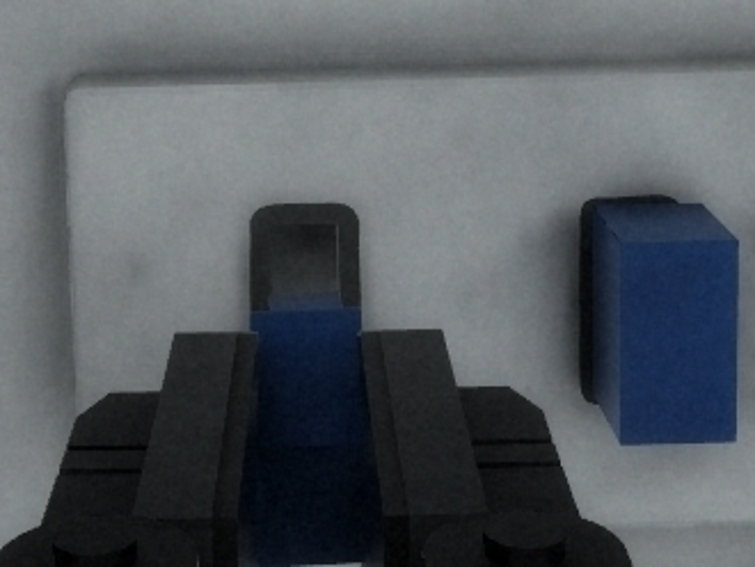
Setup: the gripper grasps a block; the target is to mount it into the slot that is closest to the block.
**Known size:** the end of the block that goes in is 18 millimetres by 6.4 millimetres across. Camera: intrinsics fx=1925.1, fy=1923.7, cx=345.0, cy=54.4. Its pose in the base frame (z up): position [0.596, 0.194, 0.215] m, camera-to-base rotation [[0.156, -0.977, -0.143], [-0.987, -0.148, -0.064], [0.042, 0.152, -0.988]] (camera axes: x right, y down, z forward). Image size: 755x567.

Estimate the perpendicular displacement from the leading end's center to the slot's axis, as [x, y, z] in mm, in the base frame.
[-2.4, -0.8, 0.0]
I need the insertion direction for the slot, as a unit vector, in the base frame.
[0.00, 0.00, -1.00]
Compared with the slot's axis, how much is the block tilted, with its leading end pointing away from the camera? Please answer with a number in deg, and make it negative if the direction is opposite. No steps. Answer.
-1
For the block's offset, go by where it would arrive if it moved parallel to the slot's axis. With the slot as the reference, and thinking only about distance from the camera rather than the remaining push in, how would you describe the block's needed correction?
Further from the camera
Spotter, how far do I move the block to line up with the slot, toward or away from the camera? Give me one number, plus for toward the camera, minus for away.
-2.5 mm
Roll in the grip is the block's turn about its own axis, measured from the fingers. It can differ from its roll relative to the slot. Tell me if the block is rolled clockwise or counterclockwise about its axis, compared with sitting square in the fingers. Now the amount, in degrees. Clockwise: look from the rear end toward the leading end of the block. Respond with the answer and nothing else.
Counterclockwise, 2°
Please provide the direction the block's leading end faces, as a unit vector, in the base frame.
[0.02, -0.02, -1.00]
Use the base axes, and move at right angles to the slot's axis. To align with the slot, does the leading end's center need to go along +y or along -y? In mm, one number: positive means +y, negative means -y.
-0.8
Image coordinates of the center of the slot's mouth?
(306, 311)
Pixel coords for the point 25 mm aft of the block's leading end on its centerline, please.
(311, 496)
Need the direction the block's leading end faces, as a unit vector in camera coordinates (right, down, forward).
[-0.02, -0.17, 0.99]
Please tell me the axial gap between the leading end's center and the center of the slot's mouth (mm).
32.8 mm
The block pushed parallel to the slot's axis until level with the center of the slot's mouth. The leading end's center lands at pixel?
(302, 289)
